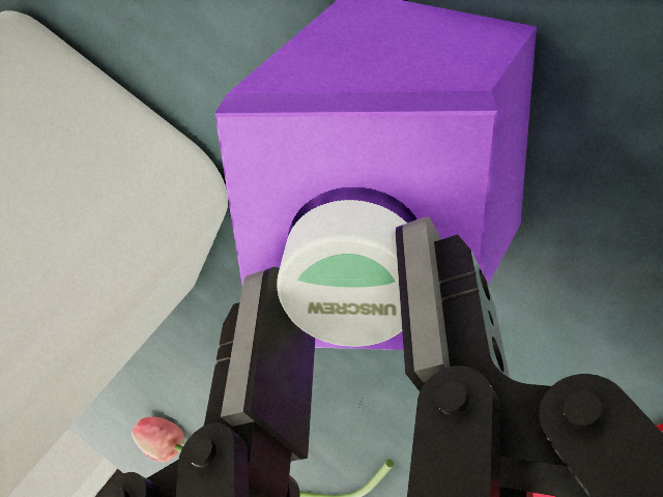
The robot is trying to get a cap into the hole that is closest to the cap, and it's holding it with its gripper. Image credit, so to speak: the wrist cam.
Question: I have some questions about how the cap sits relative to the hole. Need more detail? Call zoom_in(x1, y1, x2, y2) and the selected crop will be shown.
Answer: zoom_in(220, 130, 500, 410)
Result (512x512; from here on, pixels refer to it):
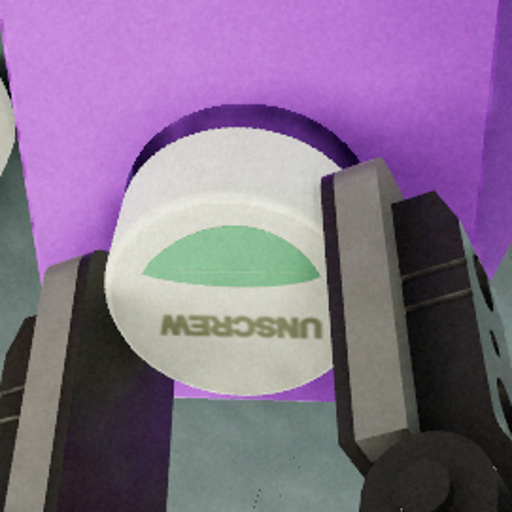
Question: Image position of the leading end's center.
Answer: (244, 232)
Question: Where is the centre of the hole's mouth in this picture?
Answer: (248, 214)
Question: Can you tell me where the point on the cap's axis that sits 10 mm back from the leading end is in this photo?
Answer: (236, 283)
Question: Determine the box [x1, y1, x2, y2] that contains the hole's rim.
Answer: [124, 103, 375, 312]
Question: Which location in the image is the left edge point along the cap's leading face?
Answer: (120, 217)
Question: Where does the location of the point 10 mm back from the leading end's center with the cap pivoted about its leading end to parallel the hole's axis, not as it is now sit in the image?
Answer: (239, 281)
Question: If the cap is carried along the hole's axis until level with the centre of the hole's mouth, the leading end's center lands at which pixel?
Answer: (246, 215)
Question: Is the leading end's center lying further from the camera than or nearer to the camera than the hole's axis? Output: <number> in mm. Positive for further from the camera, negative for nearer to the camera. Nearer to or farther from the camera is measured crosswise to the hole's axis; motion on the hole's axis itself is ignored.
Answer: 0
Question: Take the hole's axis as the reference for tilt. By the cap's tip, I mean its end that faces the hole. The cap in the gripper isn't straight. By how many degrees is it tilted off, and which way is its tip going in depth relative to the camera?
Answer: 2°, tip toward the camera
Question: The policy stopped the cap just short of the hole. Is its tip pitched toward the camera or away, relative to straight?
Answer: Its tip is pitched toward the camera.
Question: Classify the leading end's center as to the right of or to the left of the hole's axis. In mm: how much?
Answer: 0 mm
